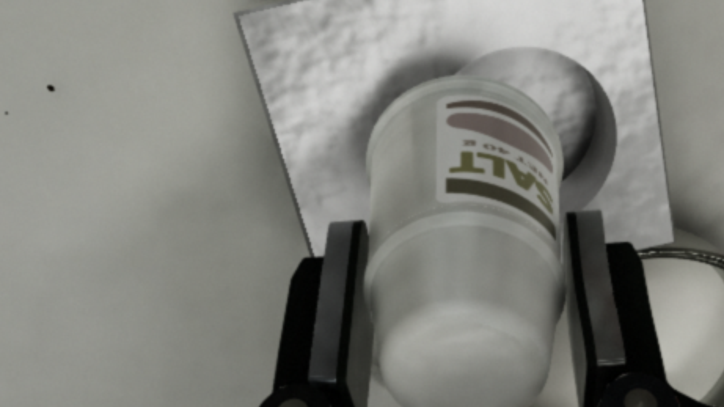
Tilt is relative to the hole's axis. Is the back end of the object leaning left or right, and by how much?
Left, 6.6°
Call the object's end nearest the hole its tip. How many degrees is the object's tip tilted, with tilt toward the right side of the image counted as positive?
6.6°
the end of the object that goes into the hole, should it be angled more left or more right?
left
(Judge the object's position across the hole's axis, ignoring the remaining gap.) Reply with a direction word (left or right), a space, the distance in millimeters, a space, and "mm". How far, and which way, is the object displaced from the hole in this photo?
left 15 mm
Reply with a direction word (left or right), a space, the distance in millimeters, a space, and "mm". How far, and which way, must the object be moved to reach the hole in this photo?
right 15 mm
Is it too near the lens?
Yes
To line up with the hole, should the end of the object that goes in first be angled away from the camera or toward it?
away
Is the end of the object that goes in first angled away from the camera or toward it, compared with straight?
toward
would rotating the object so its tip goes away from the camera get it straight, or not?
yes
